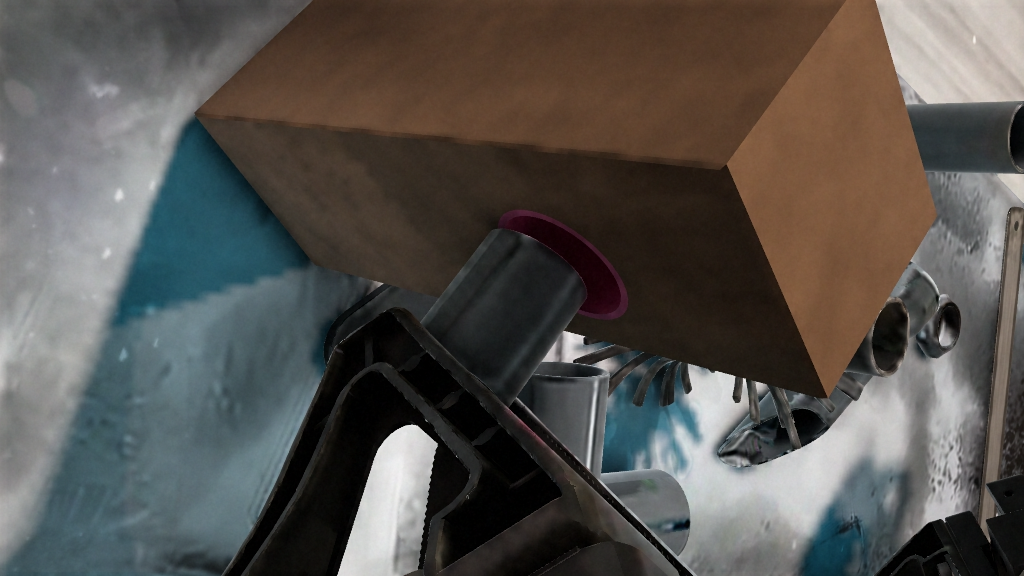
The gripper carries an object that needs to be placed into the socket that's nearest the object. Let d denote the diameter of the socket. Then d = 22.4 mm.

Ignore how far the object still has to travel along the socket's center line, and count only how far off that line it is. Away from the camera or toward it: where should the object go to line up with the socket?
Toward it

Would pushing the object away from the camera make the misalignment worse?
Yes

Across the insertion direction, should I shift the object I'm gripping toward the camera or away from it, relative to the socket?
I should shift it toward the camera.

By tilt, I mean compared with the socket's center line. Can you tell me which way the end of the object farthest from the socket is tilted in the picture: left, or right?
Right

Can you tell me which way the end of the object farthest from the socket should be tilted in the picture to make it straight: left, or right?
Left

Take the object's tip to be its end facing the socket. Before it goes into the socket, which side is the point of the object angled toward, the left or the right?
It's angled toward the left.

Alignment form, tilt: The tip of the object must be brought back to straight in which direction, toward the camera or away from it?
The tip must be brought back 4° away from the camera.

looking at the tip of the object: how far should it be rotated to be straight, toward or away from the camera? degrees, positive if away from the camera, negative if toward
+4°

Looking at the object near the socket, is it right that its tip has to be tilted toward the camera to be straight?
No

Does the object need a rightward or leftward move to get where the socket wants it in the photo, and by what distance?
Rightward, 3.1 mm

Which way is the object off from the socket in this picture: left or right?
left
